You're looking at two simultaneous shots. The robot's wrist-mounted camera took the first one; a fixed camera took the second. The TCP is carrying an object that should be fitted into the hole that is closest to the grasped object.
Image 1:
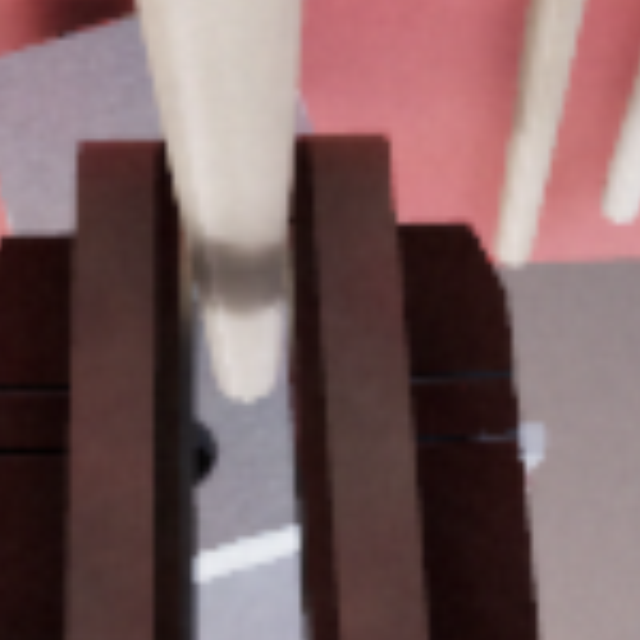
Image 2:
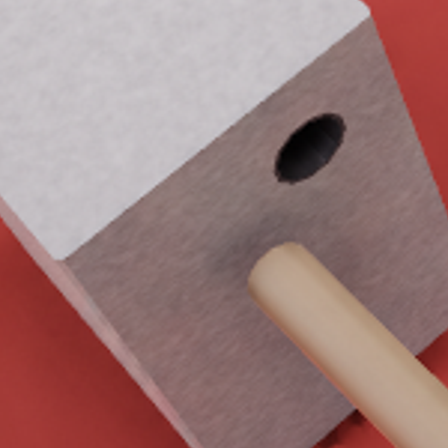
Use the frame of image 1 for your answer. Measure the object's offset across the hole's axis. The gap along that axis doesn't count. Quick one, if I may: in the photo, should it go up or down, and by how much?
Down, 8.4 mm
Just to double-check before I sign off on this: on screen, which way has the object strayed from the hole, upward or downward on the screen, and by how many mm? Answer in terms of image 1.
Upward, 8.4 mm
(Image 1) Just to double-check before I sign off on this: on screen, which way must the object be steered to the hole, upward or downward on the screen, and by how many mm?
Downward, 8.4 mm
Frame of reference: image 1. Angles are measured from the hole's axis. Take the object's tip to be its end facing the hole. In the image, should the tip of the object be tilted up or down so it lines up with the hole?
down
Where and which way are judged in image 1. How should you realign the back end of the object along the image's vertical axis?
Tilt it up
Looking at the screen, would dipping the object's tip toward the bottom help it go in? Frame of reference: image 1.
Yes
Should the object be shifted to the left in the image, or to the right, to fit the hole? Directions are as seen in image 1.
It should be shifted to the left.
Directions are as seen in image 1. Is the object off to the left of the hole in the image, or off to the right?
It's off to the right.
